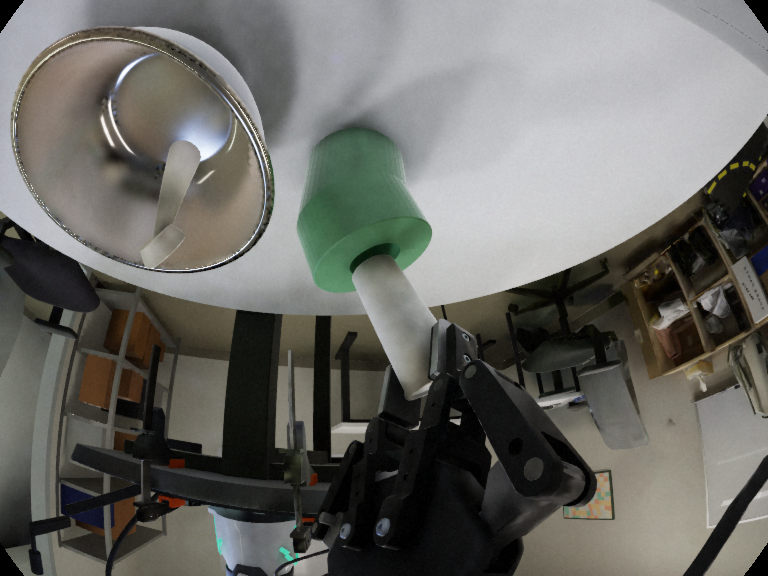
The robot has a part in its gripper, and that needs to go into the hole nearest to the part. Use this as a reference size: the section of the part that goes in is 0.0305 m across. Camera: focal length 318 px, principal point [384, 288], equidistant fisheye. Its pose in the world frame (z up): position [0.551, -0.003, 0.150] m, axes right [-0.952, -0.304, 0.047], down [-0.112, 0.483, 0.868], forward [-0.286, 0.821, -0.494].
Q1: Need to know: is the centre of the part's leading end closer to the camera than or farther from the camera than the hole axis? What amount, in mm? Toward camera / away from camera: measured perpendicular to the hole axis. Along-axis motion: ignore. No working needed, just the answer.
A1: 1 mm closer

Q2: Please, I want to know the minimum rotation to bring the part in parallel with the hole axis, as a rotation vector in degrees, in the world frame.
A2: [-8, 0, -3]

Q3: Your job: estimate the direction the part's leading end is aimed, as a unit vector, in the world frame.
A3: [0.37, 0.15, -0.92]

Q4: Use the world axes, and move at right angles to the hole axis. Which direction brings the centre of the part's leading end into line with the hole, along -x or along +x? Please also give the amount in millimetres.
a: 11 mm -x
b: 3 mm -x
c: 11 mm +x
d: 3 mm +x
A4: b

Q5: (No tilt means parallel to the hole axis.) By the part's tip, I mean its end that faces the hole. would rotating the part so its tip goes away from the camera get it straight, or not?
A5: no

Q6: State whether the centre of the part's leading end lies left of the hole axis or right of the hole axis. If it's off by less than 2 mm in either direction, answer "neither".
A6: Left

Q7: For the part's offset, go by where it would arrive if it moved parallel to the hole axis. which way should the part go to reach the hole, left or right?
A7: right

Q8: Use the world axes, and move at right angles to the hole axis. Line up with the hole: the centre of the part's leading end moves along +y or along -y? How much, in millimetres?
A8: 1 mm -y

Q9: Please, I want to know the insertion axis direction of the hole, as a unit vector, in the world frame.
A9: [0.38, 0.00, -0.93]

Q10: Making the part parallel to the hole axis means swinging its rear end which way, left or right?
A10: Left

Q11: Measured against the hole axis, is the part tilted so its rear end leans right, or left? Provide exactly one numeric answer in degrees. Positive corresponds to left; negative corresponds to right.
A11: -4
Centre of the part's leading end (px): [373, 270]
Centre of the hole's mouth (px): [375, 259]
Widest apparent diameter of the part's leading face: 47 px
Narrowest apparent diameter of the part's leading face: 25 px
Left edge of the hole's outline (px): [350, 271]
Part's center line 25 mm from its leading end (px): [391, 302]
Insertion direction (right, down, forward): [-0.40, -0.85, 0.35]
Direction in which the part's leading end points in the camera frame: [-0.44, -0.77, 0.47]
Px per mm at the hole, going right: 1.6
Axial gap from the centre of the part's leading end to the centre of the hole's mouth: 6 mm
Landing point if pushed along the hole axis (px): [369, 262]
